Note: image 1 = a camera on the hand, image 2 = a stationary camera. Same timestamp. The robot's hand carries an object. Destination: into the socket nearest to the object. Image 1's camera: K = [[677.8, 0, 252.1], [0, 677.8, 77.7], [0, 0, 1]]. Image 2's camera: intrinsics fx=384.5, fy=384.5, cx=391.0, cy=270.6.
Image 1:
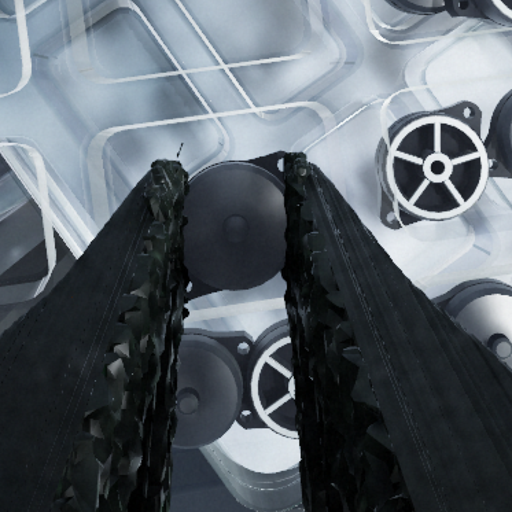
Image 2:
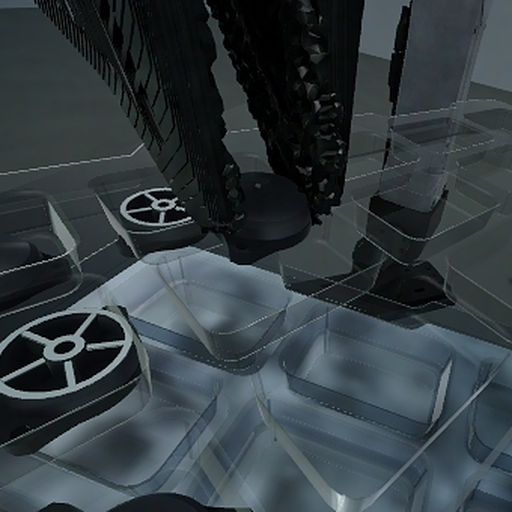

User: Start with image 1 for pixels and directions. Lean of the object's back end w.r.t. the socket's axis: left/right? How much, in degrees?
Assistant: 0°
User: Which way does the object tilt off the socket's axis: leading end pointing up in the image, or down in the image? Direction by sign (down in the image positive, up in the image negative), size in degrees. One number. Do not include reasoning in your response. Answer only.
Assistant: 5
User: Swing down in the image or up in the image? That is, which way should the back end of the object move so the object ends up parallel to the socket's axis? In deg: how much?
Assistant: 5° down
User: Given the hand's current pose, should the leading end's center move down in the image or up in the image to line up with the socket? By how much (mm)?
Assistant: 3.5 mm up
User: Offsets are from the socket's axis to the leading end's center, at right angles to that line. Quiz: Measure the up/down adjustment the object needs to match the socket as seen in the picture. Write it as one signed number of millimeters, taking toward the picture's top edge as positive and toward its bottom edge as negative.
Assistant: +3.5 mm
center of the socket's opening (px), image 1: [219, 193]
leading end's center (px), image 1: [234, 222]
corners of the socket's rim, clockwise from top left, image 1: [79, 130], [335, 95], [357, 256], [101, 293]
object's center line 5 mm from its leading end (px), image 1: [235, 226]
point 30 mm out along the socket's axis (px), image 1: [218, 231]
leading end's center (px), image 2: [262, 220]
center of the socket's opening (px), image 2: [281, 253]
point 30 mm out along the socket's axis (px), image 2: [280, 103]
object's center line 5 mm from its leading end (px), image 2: [262, 199]
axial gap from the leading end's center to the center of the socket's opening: 6.6 mm
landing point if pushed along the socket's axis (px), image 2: [263, 247]
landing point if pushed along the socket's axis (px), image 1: [234, 214]
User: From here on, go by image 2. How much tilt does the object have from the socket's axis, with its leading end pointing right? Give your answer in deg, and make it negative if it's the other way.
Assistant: -2
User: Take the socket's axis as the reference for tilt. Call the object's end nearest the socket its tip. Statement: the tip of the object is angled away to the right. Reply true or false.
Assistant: false
